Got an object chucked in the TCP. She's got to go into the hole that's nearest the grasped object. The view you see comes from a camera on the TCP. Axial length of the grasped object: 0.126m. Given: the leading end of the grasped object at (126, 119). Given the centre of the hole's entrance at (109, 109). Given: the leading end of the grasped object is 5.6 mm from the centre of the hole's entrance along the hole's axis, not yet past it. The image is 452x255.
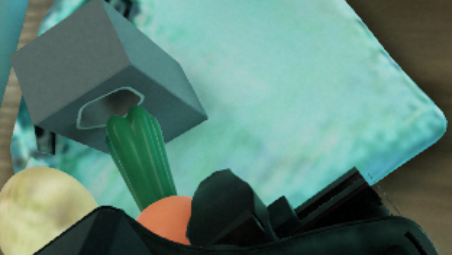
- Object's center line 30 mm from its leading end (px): (162, 203)
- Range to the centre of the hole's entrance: 19.6 cm
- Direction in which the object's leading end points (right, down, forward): [-0.33, -0.67, 0.67]
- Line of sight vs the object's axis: 57 degrees
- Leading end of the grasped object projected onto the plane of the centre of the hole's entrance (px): (119, 104)
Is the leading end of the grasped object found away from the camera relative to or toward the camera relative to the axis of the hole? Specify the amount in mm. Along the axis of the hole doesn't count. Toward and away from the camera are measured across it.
Toward, 0.3 mm
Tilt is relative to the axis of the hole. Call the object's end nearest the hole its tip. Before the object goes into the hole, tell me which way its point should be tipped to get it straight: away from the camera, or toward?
Toward
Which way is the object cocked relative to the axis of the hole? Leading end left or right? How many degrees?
Right, 1 degree
